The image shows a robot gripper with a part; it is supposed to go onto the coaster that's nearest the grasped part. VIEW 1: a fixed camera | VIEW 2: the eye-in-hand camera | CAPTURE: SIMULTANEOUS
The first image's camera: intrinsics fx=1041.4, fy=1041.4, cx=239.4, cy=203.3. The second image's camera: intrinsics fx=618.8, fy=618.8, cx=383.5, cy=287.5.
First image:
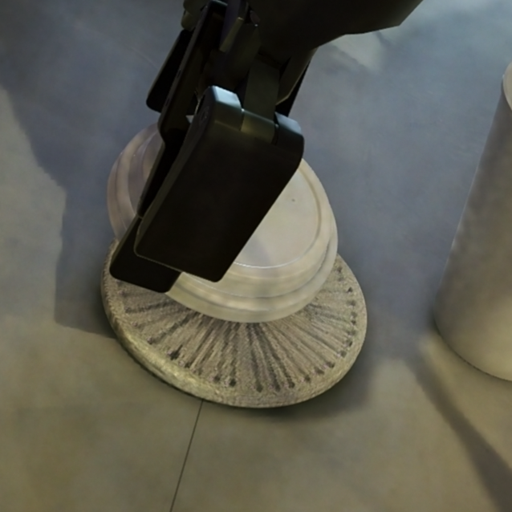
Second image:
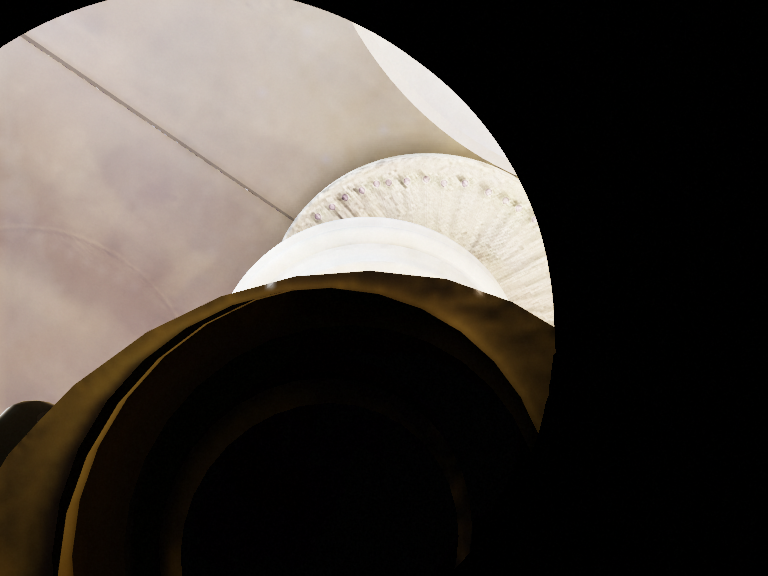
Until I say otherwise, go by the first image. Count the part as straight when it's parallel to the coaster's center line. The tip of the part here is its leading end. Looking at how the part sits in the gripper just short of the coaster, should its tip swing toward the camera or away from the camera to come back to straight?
Its tip should swing 5.5° toward the camera.

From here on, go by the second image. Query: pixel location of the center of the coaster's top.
(425, 320)

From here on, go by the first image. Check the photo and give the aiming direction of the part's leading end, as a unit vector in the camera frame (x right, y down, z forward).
[-0.39, 0.60, 0.70]

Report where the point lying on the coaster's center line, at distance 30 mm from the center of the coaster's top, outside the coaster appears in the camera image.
(257, 231)

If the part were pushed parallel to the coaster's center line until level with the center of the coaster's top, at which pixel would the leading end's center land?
(209, 262)

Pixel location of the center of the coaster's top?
(237, 287)

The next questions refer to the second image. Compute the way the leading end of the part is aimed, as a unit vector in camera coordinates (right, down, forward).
[-0.05, -0.27, 0.96]

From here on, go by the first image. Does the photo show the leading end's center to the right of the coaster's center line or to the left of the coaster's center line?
left

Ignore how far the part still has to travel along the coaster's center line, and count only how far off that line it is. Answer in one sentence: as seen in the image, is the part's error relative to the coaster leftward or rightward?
Its error is leftward.

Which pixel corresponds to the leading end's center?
(222, 219)

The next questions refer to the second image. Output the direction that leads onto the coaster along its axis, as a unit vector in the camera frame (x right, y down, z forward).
[0.14, -0.37, 0.92]

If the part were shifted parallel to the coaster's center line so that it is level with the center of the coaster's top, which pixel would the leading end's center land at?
(380, 336)

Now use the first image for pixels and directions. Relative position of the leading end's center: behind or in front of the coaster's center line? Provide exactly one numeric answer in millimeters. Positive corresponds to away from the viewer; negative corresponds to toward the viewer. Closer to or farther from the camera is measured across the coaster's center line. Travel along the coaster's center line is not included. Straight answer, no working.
+8

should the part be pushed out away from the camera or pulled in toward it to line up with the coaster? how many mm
pulled in toward the camera, 8 mm

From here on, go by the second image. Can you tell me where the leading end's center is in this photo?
(369, 371)

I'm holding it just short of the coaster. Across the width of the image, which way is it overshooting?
To the left.
